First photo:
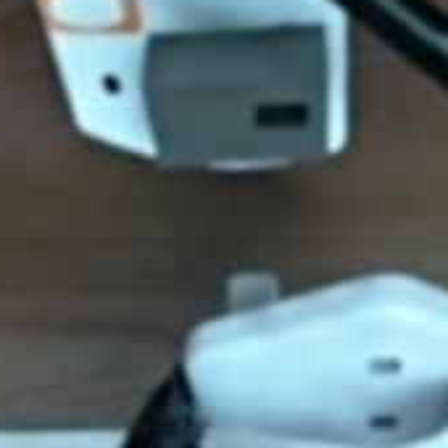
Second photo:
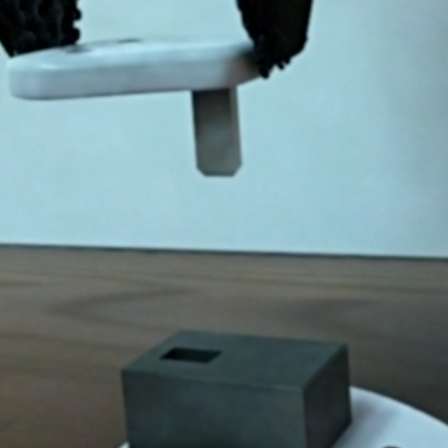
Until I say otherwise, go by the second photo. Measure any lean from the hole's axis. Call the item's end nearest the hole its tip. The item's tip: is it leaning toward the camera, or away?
away

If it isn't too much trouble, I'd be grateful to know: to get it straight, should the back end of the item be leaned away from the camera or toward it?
Away

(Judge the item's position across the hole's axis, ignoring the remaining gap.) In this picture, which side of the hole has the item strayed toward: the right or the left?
It has strayed toward the right.

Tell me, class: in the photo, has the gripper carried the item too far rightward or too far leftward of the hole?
It has carried it too far rightward.

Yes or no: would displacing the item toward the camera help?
Yes
